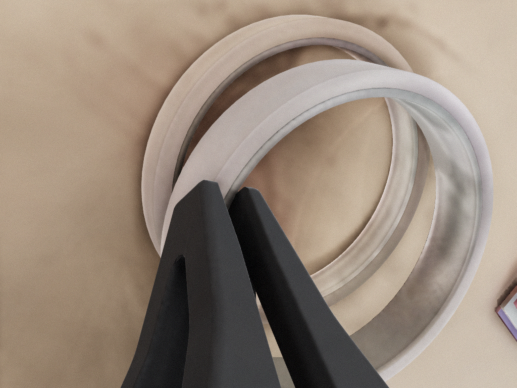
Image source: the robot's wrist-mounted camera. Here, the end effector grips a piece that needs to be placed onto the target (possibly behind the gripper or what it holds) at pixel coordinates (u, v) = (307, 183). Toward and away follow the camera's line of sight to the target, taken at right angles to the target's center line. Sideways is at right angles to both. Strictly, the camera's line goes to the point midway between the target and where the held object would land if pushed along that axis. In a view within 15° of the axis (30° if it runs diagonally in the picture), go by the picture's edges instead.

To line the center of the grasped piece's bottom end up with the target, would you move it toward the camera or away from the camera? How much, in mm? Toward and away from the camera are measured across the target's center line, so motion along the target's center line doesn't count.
toward, 9.9 mm
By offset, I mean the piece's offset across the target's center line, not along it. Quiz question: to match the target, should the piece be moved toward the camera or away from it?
Toward it
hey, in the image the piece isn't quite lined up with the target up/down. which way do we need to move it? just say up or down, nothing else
up
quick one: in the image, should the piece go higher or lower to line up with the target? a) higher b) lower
a
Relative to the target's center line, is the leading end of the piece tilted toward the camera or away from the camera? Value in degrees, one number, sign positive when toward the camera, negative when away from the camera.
-1
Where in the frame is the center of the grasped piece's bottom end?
(322, 230)
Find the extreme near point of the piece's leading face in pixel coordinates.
(194, 147)
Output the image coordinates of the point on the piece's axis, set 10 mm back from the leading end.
(343, 244)
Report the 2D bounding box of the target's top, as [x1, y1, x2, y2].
[153, 19, 430, 323]
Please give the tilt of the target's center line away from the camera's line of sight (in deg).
38 deg
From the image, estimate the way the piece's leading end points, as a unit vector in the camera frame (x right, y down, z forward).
[-0.45, -0.33, 0.83]
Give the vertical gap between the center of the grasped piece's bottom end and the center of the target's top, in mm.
4.4 mm
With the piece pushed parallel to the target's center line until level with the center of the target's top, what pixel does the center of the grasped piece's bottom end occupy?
(314, 223)
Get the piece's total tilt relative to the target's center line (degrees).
1 deg
